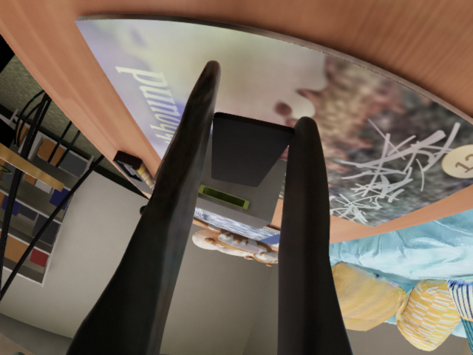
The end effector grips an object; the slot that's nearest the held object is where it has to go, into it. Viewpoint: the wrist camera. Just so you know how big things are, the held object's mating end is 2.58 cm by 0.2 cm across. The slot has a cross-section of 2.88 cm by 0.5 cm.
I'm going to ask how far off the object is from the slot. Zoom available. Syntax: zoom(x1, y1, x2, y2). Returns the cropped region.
zoom(140, 90, 290, 240)
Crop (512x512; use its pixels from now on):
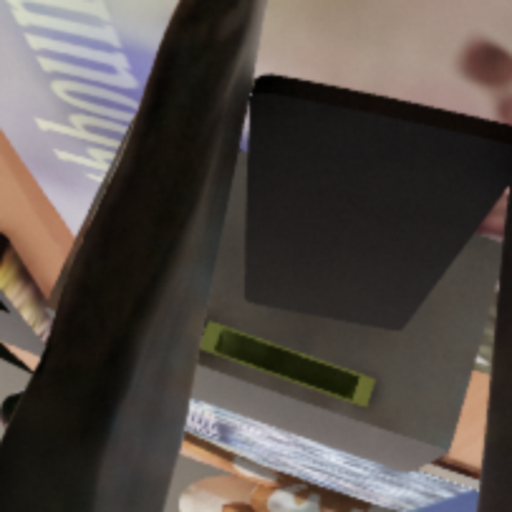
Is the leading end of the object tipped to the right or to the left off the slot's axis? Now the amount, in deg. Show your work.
Leading end at [324, 311]
50 mm back along its center line: [368, 186]
If it were straight, that would be at [375, 176]
The difference has a component of 6.9 px to the left
At about 9.32 px/mm, that's 6.9 / 9.32 = 0.7 mm
Its rear end leans asin(0.7 / 50) = 1° that way, so its leading end points to the right
Answer: 1° right
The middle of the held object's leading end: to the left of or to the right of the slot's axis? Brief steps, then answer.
Leading end at [324, 311], slot at [287, 364]
Gap along the axis ≈ 30.8 mm
Pushed straight in, it lands at [307, 356]
Its miss has a component of 20.8 px to the right
Scale that way ≈ 5.08 px/mm
Offset = 20.8 / 5.08 = 4.1 mm
Answer: right
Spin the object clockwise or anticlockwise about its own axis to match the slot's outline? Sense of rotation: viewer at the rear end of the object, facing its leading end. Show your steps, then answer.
Across its leading end, its midline runs from [247, 297] to [401, 326]
Matched to the slot, that would run from [250, 285] to [398, 337]
So it's rolled about 9° anticlockwise
Answer: clockwise
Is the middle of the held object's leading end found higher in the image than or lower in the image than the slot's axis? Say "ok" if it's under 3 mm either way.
ok
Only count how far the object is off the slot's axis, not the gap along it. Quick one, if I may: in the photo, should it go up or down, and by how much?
Down, 1.5 mm
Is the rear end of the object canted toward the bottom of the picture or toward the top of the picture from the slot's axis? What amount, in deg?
1° down
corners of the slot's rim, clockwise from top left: [222, 327], [360, 376], [352, 400], [213, 351]
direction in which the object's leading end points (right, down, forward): [-0.10, 0.28, 0.95]
